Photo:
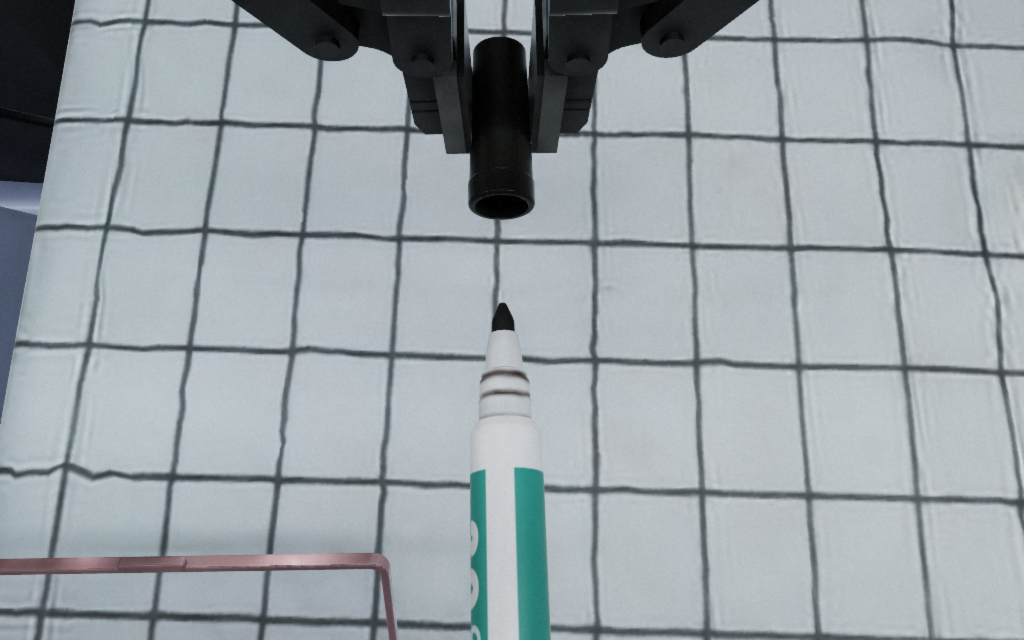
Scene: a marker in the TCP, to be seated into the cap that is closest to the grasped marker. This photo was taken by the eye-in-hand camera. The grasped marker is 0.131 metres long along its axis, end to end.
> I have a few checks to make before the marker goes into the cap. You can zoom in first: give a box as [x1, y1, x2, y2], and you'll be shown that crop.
[250, 170, 610, 530]
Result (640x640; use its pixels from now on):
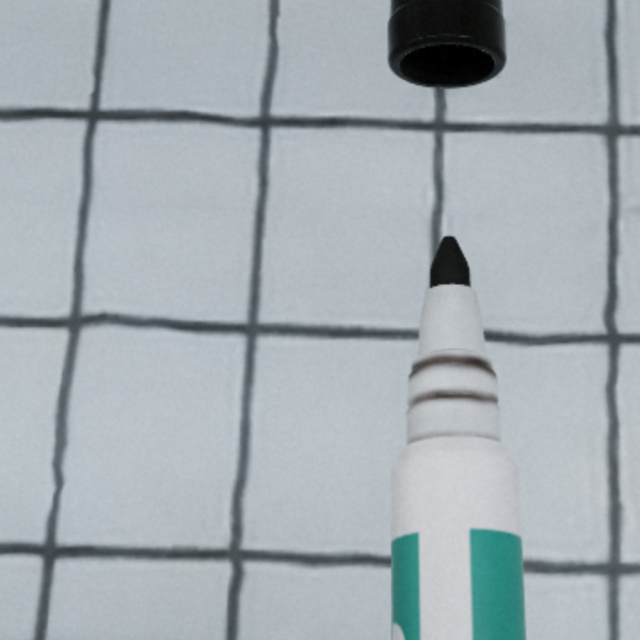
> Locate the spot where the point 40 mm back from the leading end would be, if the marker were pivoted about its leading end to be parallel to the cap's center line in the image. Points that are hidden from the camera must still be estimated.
[453, 539]
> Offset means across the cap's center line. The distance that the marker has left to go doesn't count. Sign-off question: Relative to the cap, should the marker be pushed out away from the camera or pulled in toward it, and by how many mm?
In toward the camera, 4.0 mm
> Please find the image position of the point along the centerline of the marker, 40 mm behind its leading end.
[456, 535]
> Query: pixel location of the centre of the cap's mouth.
[447, 65]
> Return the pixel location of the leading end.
[449, 237]
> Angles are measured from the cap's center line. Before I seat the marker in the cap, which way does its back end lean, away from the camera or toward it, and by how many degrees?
Toward the camera, by 4.2 degrees.
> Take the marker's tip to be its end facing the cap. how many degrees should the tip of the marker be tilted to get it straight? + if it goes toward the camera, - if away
+4.2°
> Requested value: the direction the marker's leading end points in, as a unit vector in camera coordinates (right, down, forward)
[-0.03, -0.93, 0.37]
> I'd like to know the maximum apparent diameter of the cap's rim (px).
94 px
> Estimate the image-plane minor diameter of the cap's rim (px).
41 px
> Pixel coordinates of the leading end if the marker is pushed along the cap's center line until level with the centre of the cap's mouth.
[446, 78]
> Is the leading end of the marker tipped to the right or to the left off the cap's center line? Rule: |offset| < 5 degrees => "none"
none
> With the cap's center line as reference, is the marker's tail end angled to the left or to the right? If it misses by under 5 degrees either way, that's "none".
none
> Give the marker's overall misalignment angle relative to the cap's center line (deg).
4.3 degrees
